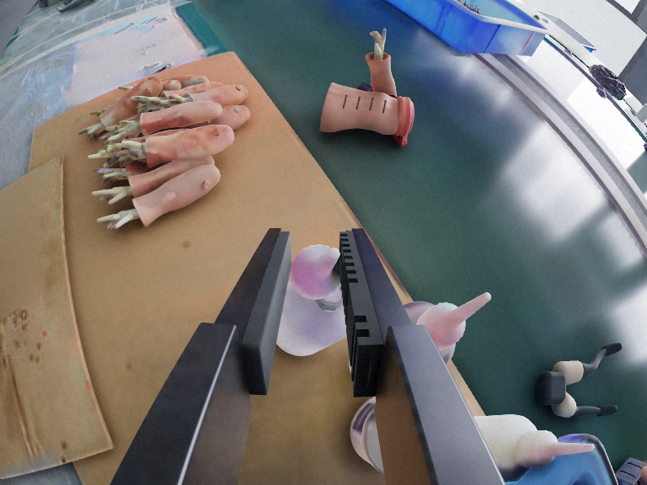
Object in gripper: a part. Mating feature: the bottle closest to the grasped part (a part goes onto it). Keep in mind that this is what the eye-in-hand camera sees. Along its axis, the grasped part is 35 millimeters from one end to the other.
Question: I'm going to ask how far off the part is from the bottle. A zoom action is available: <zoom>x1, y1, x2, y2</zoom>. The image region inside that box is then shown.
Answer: <zoom>210, 140, 390, 320</zoom>
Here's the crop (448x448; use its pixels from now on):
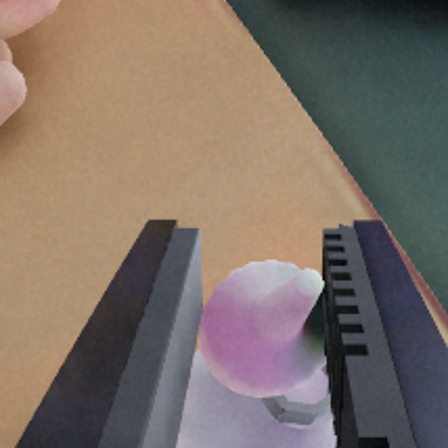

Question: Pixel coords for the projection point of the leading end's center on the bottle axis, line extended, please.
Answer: (314, 350)

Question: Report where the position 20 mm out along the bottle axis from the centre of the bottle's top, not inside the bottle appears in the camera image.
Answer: (331, 317)

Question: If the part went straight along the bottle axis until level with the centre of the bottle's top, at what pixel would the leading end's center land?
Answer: (252, 358)

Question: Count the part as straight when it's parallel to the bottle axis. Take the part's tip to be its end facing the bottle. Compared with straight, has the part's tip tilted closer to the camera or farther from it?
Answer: Farther from the camera.

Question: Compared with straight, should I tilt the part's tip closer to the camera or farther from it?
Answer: Closer to the camera.

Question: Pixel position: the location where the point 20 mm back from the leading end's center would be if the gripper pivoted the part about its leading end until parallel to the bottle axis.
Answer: (279, 268)

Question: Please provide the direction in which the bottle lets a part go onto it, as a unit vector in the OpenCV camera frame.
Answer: [-0.13, 0.46, 0.88]

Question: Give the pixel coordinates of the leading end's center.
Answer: (259, 335)

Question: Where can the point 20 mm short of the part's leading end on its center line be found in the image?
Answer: (280, 309)

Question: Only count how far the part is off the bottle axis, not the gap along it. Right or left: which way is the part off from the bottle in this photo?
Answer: It's off to the left.

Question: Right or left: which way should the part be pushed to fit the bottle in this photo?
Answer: It should be pushed to the right.

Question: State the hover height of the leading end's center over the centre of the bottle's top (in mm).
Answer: 8.7

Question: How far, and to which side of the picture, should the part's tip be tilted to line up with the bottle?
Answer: 5° to the right

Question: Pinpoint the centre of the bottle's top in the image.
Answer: (304, 372)
